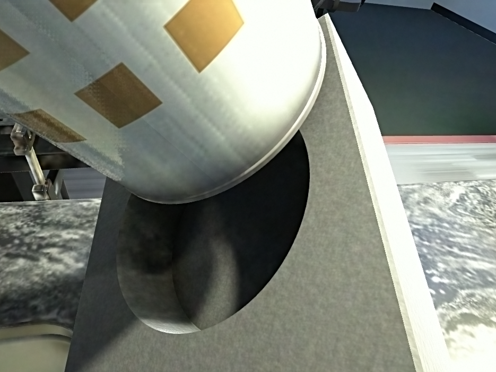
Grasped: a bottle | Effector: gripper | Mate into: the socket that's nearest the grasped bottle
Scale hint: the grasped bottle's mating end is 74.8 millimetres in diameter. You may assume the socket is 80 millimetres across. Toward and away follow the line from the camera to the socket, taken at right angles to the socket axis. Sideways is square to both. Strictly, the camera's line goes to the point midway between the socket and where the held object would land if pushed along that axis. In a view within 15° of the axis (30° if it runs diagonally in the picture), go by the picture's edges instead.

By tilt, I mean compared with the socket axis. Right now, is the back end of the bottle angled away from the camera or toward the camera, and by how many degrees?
Toward the camera, 8 degrees

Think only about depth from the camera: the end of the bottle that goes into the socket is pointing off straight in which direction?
Away from the camera

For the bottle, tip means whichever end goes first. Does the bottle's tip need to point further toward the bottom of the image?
No

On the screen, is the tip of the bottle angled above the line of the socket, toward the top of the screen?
No

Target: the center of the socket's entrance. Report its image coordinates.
(196, 202)

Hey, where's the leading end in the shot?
(203, 91)

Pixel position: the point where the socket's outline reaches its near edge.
(270, 279)

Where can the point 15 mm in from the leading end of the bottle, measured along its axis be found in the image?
(173, 54)

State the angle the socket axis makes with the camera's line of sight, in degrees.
51

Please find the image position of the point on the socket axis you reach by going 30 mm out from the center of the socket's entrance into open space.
(119, 157)

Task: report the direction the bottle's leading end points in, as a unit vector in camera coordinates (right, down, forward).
[0.43, 0.39, 0.81]

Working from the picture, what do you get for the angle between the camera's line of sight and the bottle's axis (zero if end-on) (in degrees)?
54

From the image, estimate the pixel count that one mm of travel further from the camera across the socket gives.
2.0

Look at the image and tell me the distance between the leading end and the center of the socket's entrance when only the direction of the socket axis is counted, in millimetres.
17

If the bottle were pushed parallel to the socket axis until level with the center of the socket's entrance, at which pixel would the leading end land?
(236, 123)

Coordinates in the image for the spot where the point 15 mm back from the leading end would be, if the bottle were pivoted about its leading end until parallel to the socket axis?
(167, 56)
